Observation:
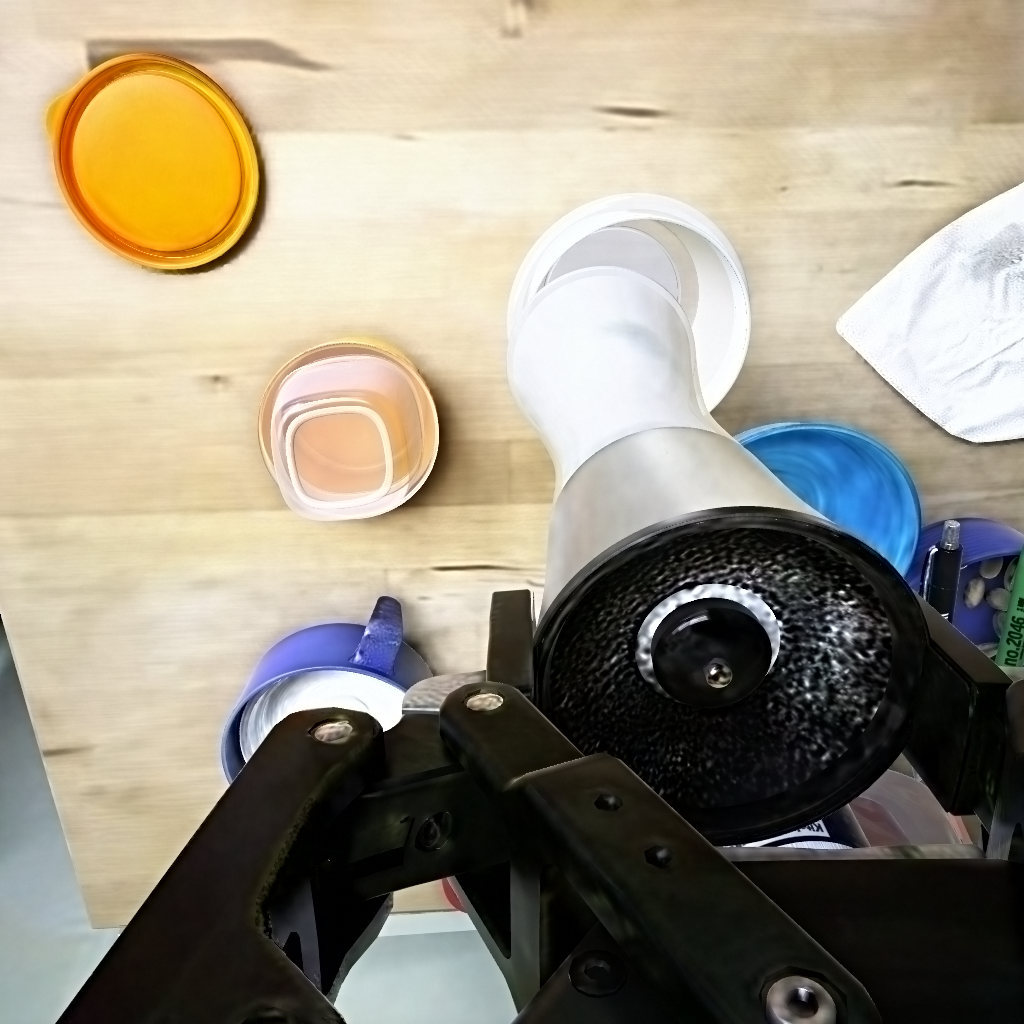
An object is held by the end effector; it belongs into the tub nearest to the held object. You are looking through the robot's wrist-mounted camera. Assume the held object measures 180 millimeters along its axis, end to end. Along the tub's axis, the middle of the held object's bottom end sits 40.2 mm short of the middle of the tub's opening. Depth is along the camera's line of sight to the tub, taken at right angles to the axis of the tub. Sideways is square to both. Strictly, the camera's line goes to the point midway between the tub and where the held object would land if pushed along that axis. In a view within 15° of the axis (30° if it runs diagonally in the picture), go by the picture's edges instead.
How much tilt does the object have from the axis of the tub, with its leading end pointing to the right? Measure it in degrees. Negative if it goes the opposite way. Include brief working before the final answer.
Leading end at (600, 361)
50 mm back along its center line: (619, 411)
If it were straight, that would be at (624, 410)
The difference has a component of 5.5 px to the left
At about 3.6 px/mm, that's 5.5 / 3.6 = 1.5 mm
Its rear end leans asin(1.5 / 50) = 2° that way, so its leading end points to the right
Answer: +2
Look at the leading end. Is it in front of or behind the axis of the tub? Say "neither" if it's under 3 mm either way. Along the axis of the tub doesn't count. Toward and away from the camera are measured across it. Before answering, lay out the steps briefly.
Leading end at (600, 361), tub at (638, 335)
Gap along the axis ≈ 40.2 mm
Pushed straight in, it lands at (585, 331)
Its miss has a component of 32.3 px toward the viewer
Scale that way ≈ 2.6 px/mm
Offset = 32.3 / 2.6 = 12.4 mm
Answer: In front
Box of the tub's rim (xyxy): [528, 219, 747, 441]
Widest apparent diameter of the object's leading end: 191 px
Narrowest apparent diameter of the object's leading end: 180 px
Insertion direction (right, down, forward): [-0.05, -0.42, 0.90]
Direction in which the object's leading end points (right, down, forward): [-0.02, -0.43, 0.90]
